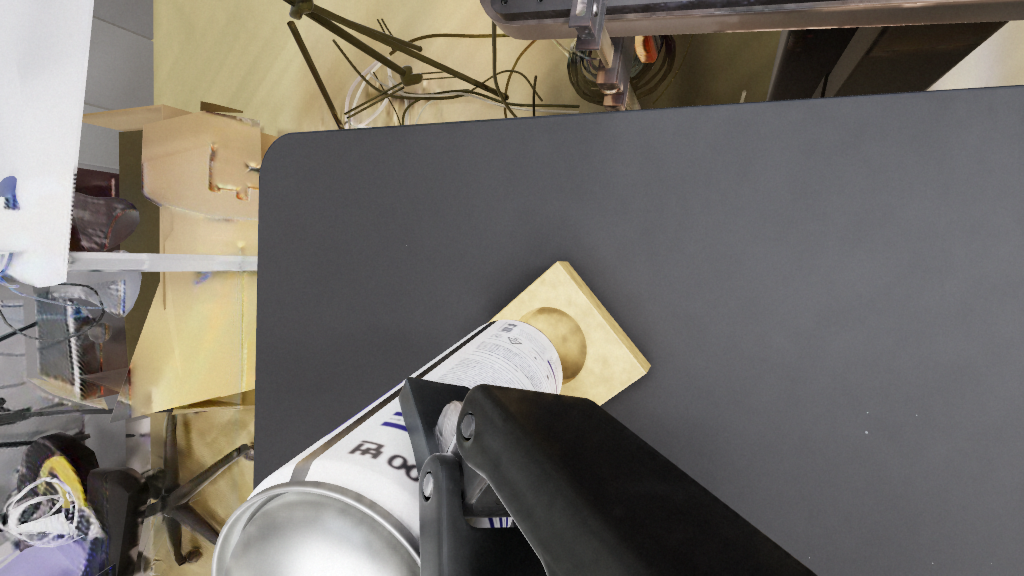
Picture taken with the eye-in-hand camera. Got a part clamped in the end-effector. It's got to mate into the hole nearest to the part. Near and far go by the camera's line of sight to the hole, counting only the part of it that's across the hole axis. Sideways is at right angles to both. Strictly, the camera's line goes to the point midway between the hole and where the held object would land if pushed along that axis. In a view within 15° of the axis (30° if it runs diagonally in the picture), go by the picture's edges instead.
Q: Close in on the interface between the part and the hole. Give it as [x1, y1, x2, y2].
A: [170, 46, 700, 576]
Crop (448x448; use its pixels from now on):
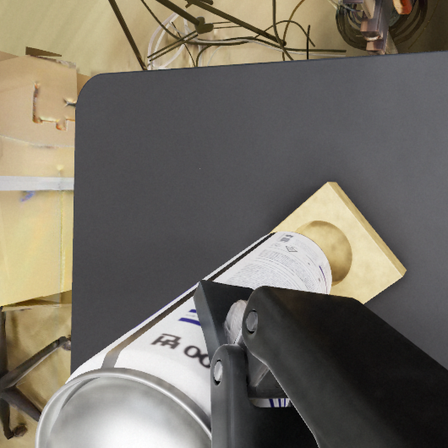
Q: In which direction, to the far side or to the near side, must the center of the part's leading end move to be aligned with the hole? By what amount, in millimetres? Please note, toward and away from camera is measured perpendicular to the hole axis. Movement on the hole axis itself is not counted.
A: Far side, 10.9 mm
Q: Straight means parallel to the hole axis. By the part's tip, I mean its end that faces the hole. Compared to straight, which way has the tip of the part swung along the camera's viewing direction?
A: Away from the camera
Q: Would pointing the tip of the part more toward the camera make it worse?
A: No
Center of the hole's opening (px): [318, 254]
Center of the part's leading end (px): [288, 273]
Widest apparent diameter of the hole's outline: 69 px
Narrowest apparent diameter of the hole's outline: 63 px
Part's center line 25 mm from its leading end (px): [278, 286]
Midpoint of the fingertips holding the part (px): [191, 356]
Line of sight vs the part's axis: 23°
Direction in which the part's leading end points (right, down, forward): [0.24, -0.13, 0.96]
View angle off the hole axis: 22°
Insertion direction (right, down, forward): [0.41, -0.05, 0.91]
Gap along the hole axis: 91.4 mm
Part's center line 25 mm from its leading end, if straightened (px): [271, 282]
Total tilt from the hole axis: 11°
